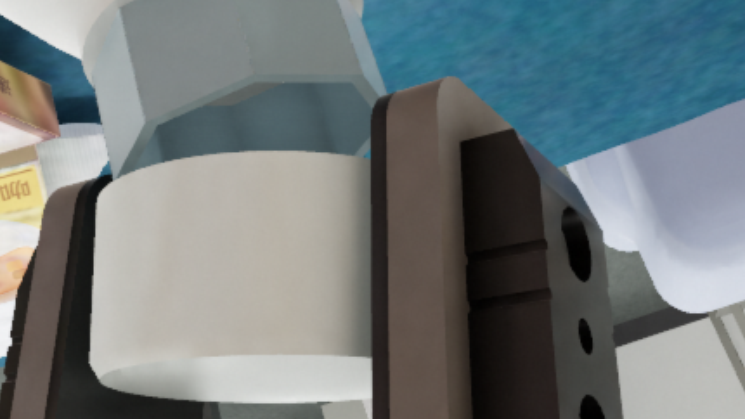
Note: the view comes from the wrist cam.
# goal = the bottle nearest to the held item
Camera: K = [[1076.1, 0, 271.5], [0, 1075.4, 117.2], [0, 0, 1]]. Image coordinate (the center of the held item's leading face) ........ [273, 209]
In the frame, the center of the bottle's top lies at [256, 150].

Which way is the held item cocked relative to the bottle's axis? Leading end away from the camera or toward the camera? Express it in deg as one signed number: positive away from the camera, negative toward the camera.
-6.6
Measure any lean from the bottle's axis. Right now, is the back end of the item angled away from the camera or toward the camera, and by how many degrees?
Away from the camera, 6.6 degrees
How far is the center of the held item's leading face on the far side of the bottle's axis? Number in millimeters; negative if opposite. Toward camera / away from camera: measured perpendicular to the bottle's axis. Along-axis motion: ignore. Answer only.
0.8
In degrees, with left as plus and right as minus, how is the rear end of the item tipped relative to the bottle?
+14.8°
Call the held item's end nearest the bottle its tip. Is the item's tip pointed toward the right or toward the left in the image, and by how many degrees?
Toward the right, 14.8°
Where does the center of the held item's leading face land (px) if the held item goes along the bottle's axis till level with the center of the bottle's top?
[257, 153]
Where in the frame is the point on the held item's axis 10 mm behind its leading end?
[274, 305]
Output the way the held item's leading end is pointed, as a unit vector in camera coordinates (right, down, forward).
[-0.01, -0.93, 0.36]
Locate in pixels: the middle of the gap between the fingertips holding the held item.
[279, 219]
